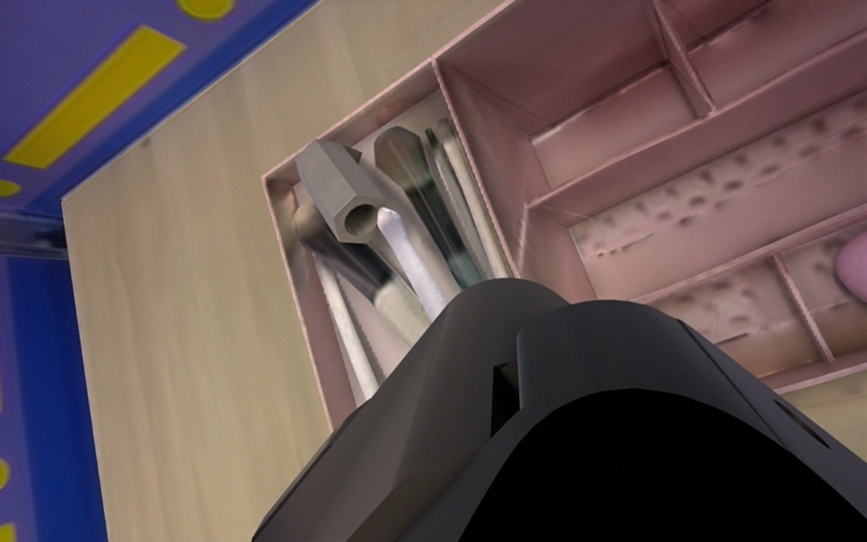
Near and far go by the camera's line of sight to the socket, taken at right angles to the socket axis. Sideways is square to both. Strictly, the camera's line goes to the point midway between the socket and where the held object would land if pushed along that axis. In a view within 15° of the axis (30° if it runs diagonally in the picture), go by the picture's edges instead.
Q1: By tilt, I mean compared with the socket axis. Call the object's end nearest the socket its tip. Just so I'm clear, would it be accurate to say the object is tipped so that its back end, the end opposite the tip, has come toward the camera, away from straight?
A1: Yes
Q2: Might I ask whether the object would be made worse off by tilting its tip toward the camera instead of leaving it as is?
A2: No
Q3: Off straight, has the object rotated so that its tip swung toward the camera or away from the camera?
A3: Away from the camera
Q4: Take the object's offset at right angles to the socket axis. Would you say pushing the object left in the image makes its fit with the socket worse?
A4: No
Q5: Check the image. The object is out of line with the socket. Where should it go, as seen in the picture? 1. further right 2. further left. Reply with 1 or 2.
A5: 2
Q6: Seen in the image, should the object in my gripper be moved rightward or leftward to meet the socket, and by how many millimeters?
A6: Leftward, 8.2 mm
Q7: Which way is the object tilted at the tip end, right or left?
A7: Right
